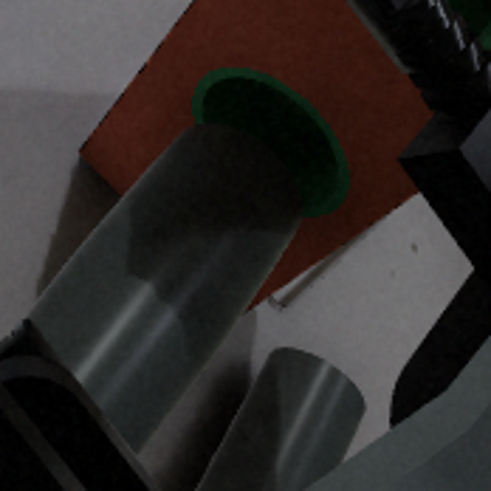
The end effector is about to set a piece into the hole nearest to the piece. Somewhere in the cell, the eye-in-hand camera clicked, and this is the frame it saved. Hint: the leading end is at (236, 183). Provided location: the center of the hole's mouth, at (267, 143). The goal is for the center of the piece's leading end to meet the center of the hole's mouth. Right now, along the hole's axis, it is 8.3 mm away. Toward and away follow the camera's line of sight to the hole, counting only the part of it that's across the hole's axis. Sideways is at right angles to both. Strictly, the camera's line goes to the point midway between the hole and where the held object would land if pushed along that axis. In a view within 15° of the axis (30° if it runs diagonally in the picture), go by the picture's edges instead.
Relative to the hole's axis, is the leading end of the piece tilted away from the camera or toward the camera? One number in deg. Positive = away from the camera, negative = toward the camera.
6

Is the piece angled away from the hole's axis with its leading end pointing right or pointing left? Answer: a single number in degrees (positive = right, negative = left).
-3

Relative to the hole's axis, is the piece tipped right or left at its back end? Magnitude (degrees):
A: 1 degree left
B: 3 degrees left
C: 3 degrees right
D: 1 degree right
C

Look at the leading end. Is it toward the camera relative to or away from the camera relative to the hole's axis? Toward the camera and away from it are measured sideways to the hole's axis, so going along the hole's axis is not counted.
away

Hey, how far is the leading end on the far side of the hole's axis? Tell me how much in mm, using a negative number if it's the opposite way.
5.9
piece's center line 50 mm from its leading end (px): (95, 366)
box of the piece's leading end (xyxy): [172, 121, 303, 243]
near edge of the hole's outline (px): (300, 105)
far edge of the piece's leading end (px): (206, 218)
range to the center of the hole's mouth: 23.0 cm
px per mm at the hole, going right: 5.0
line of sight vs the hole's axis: 54 degrees
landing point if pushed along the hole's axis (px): (258, 158)
